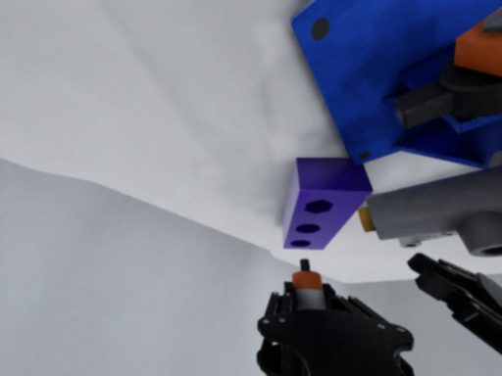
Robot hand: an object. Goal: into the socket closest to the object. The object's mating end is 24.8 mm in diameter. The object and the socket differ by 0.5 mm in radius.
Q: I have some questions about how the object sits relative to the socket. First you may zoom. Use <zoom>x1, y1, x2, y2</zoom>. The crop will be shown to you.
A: <zoom>250, 200, 370, 320</zoom>
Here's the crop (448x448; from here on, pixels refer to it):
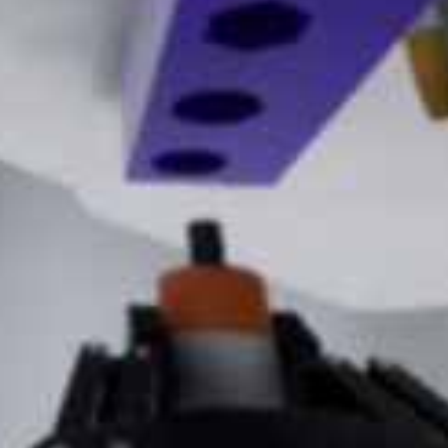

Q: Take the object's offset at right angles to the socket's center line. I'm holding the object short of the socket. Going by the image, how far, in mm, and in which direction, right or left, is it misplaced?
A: 6.9 mm, left

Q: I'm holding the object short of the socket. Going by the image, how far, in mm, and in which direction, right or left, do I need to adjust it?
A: 6.9 mm, right

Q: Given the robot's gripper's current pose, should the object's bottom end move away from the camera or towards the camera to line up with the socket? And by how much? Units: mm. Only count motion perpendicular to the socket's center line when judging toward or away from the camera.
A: Hard to tell from this view: somewhere between 10.0 mm towards and 2.0 mm away. I'd look again from closer, or from another side.
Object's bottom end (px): (203, 223)
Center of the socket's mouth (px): (216, 108)
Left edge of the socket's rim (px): (170, 110)
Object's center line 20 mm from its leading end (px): (212, 304)
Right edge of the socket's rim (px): (263, 105)
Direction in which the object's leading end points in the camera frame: [0.05, -0.81, 0.58]
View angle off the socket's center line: 67 degrees
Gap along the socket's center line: 31.8 mm
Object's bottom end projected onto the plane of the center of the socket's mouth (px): (192, 111)
